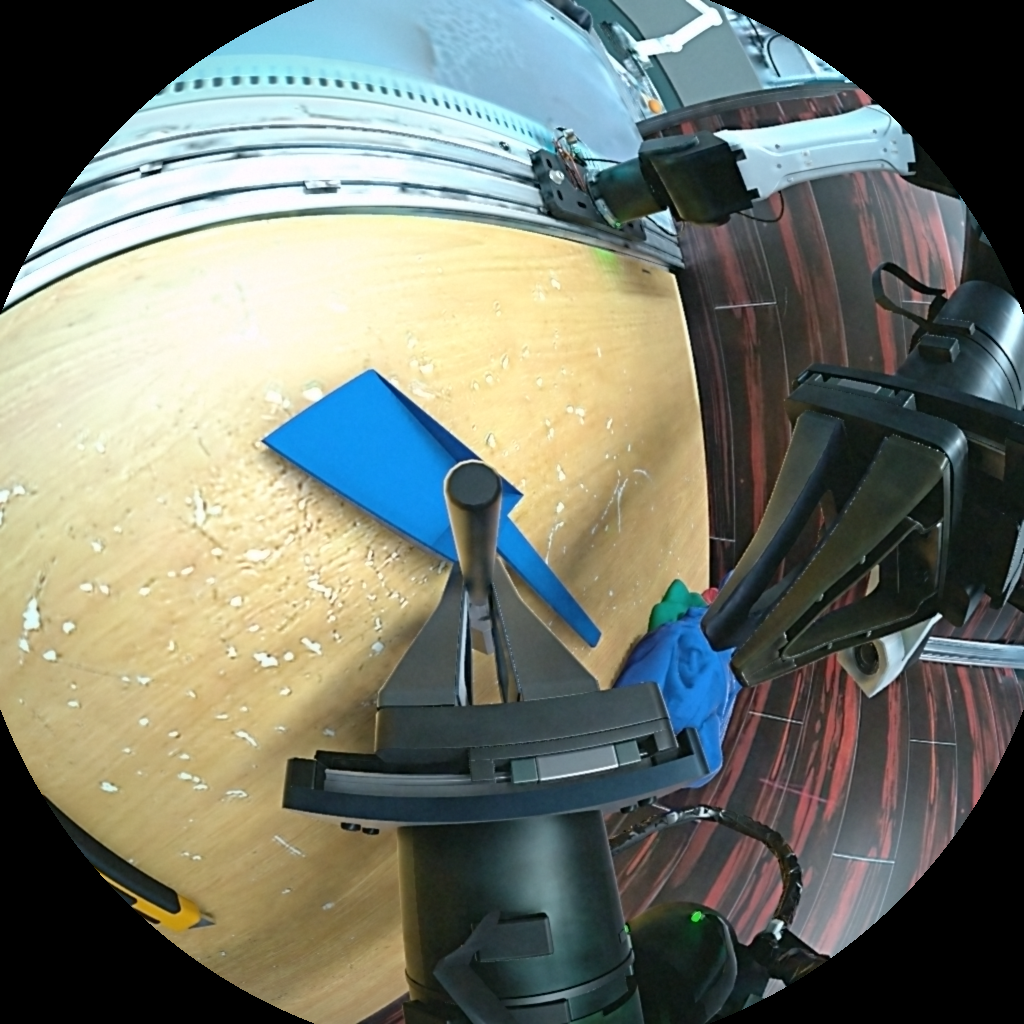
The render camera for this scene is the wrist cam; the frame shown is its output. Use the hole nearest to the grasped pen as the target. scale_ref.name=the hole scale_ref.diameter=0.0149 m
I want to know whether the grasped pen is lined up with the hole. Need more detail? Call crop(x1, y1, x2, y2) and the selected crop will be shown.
crop(400, 500, 540, 640)
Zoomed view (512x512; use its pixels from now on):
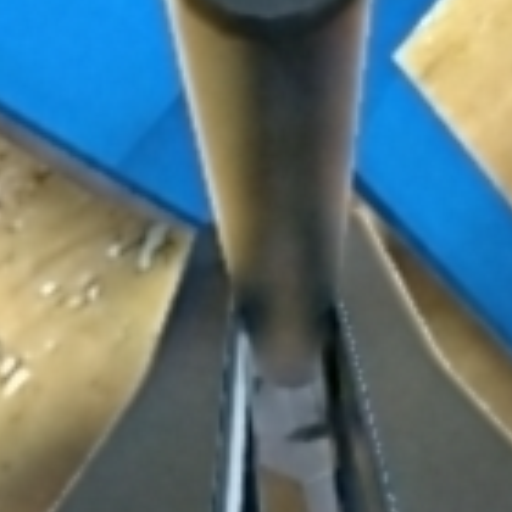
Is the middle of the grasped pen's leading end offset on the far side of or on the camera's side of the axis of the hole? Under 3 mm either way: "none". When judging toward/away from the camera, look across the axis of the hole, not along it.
none
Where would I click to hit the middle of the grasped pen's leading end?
[290, 350]
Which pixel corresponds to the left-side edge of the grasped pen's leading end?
[249, 357]
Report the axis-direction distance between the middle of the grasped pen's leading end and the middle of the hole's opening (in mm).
9
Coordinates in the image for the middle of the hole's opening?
[307, 401]
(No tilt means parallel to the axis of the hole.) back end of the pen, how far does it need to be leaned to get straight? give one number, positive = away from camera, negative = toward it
+37°
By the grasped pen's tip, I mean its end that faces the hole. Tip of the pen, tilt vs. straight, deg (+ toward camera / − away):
-37°
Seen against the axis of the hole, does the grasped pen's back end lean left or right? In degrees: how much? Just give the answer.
1° right
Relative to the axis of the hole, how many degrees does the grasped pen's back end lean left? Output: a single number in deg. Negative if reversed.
-1
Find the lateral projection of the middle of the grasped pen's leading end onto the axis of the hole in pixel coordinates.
[297, 353]
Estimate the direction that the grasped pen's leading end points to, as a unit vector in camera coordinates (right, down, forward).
[-0.07, 0.38, 0.92]
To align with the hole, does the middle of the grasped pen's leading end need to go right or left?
right
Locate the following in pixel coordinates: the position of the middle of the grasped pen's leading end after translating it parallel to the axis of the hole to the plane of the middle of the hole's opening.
[300, 398]
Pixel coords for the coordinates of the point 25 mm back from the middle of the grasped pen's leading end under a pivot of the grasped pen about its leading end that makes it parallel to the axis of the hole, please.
[261, 200]
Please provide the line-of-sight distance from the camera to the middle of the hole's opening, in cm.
18.8 cm
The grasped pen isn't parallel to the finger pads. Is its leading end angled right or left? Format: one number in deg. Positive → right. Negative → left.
0
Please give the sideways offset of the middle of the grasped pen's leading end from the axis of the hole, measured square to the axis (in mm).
1
